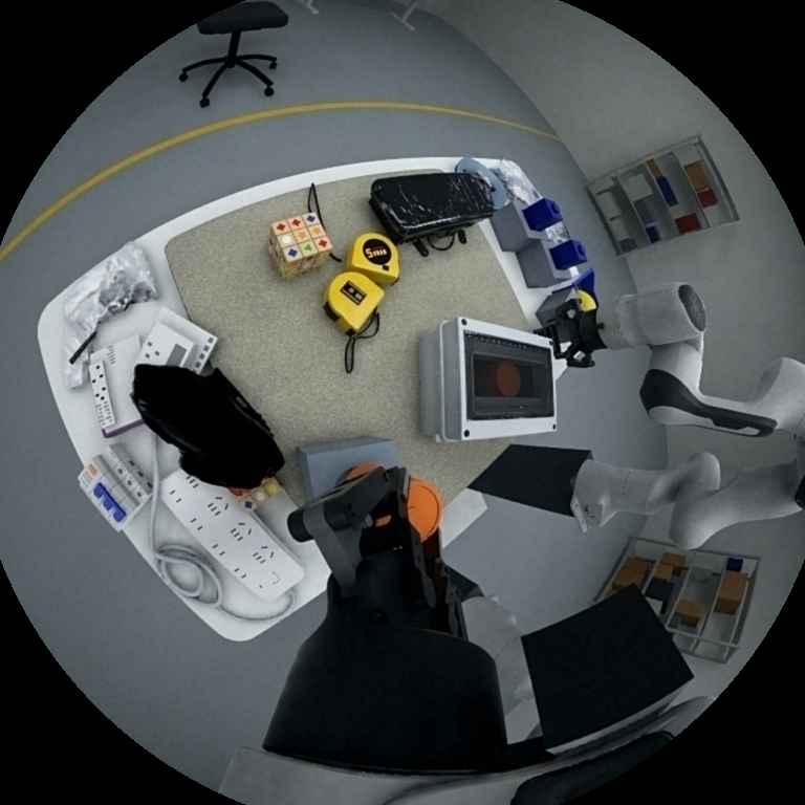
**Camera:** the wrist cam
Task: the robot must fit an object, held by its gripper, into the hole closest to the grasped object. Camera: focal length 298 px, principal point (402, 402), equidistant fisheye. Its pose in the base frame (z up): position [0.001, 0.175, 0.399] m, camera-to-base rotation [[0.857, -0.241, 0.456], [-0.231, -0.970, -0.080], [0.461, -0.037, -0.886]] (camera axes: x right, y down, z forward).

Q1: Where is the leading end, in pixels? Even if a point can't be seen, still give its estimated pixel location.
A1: (369, 488)

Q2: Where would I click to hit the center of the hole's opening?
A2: (359, 492)

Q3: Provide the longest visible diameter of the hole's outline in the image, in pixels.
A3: 52

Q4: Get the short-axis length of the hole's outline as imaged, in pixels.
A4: 48

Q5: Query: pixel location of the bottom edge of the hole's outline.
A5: (360, 517)

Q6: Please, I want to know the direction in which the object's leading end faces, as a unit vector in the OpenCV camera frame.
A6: [-0.44, 0.04, 0.90]

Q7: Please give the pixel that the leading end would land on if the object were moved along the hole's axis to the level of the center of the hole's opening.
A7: (359, 482)

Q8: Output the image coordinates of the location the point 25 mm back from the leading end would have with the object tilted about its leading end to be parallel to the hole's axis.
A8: (380, 495)

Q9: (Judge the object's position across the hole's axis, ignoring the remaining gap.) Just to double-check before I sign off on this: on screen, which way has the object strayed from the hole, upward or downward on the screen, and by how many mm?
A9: Upward, 10 mm

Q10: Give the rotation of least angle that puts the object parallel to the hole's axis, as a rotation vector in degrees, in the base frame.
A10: [0, 1, 0]

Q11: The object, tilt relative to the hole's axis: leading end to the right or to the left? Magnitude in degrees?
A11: 1° right

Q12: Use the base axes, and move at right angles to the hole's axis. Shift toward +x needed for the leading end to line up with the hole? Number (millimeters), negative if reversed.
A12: -3
